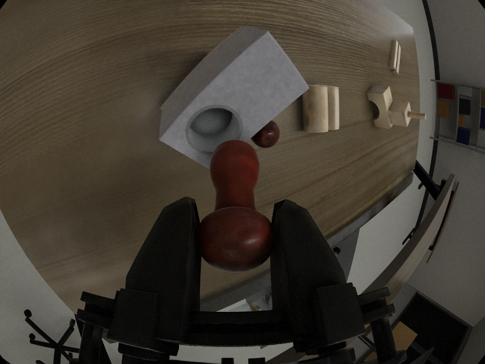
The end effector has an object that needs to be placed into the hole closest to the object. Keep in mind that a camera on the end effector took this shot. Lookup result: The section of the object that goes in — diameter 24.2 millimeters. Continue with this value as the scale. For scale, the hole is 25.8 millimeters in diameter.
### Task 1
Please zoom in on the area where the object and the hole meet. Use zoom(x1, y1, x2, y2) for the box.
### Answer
zoom(110, 30, 370, 290)
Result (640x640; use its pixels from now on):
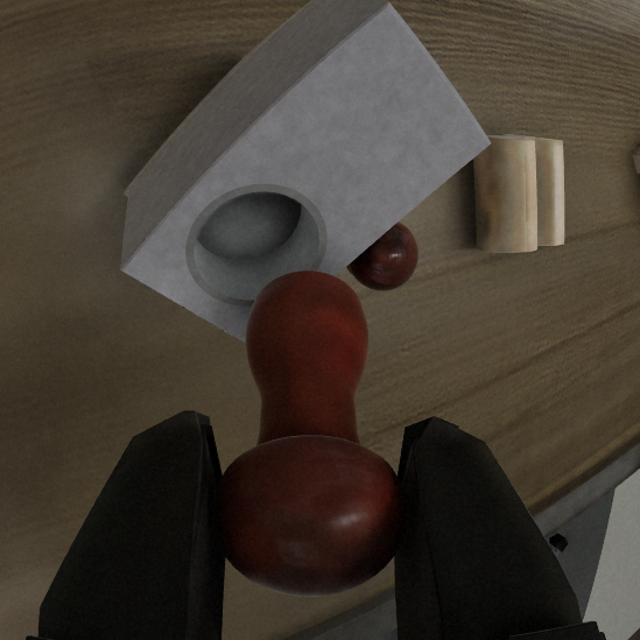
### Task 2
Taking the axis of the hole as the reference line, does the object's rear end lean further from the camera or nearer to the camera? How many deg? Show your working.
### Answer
If it were straight, the object would be seen about 42° from end-on
It's seen about 37° from end-on
Its rear end leans 42 - 37 = 5° nearer to the camera, so its leading end points further from the camera
So: 5 degrees nearer
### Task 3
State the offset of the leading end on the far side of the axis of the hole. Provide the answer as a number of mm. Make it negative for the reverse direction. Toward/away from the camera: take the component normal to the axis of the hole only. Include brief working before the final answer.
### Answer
Leading end at (307, 316), hole at (257, 249)
Gap along the axis ≈ 8.4 mm
Pushed straight in, it lands at (297, 292)
Its miss has a component of 54.1 px further from the camera
Scale that way ≈ 3.81 px/mm
Offset = 54.1 / 3.81 = 14.2 mm
So: 14.2
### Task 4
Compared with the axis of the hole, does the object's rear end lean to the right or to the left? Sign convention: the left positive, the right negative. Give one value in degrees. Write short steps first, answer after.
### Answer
Leading end at (307, 316)
50 mm back along its center line: (309, 535)
If it were straight, that would be at (390, 531)
The difference has a component of 76.0 px to the left
At about 6.97 px/mm, that's 76.0 / 6.97 = 10.9 mm
Its rear end leans asin(10.9 / 50) = 13° that way, so its leading end points to the right
So: 13
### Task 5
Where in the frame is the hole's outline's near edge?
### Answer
(237, 196)
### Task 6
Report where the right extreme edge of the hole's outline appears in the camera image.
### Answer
(317, 228)
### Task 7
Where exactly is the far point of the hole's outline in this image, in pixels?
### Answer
(275, 295)
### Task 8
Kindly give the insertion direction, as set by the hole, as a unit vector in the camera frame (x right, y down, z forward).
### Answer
[-0.27, -0.70, 0.66]
